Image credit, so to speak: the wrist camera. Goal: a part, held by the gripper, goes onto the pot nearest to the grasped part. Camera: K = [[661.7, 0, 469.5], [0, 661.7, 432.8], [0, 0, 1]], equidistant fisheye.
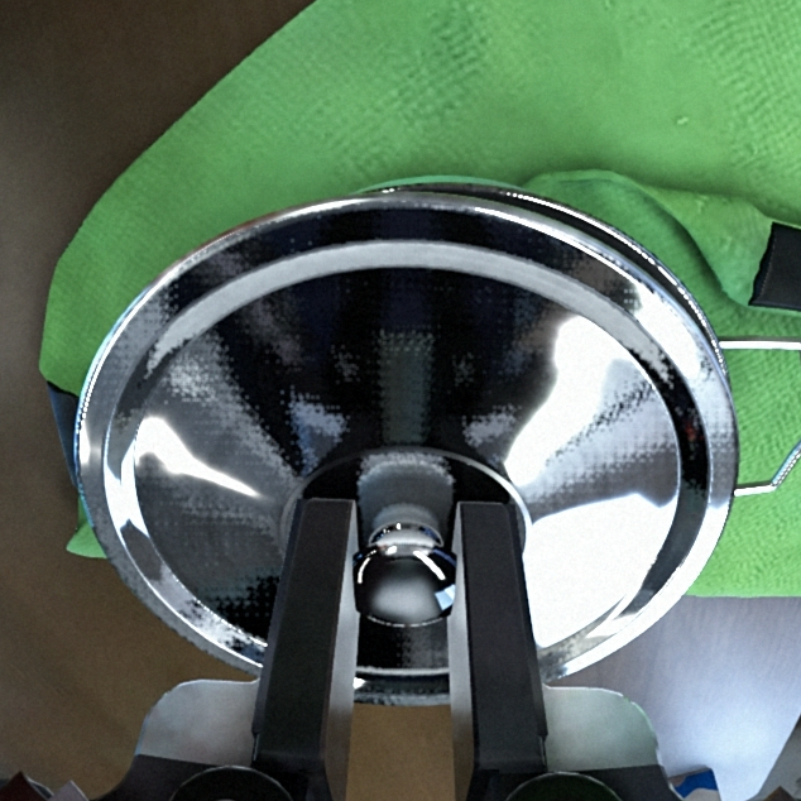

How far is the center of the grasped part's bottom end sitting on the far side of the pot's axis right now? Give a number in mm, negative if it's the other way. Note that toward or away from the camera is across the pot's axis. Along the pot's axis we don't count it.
-5.3

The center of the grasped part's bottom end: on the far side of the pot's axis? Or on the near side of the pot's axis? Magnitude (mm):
near side, 5.3 mm

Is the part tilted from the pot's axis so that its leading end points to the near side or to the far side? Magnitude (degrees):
0°

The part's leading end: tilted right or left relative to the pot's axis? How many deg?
0°
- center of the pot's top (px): (446,484)
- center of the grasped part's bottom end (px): (406,526)
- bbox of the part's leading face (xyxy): [81, 188, 735, 695]
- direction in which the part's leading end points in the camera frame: [-0.06, -0.61, 0.79]

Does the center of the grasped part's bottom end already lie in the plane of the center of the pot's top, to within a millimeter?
no
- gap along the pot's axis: 15.0 mm
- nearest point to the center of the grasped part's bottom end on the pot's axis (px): (449,550)
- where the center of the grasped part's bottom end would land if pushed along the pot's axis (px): (407,459)
